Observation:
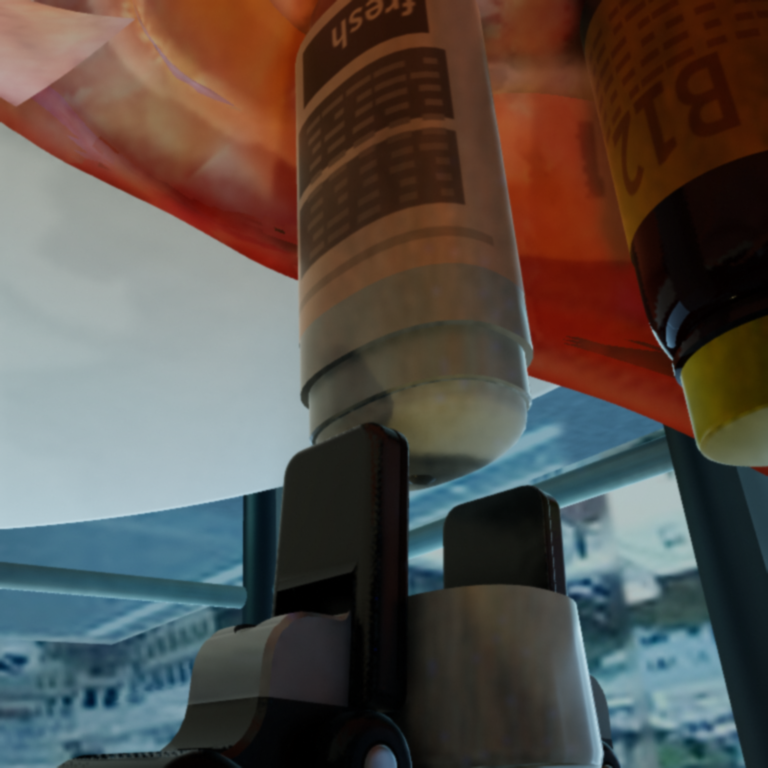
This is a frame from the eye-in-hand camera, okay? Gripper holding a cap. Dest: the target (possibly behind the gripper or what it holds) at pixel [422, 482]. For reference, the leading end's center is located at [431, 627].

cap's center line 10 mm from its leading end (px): [437, 699]
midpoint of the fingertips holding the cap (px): [429, 471]
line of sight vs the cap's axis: 77°
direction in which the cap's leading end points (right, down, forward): [-0.06, -0.86, 0.51]
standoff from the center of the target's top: 23.8 mm
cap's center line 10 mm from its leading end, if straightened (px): [437, 700]
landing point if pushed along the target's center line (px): [417, 475]
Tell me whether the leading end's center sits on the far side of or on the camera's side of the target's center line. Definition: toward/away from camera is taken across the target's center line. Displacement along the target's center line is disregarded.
camera's side
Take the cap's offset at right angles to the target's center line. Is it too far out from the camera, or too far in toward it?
Too far in toward the camera, 3.7 mm.
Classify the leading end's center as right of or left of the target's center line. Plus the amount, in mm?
0.6 mm left
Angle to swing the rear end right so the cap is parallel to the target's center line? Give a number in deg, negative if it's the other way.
0
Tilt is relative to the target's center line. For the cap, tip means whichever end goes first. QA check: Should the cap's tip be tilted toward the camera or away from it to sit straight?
The tip should be tilted 5° toward the camera.
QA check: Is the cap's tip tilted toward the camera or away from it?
The tip is tilted 5° away from the camera.
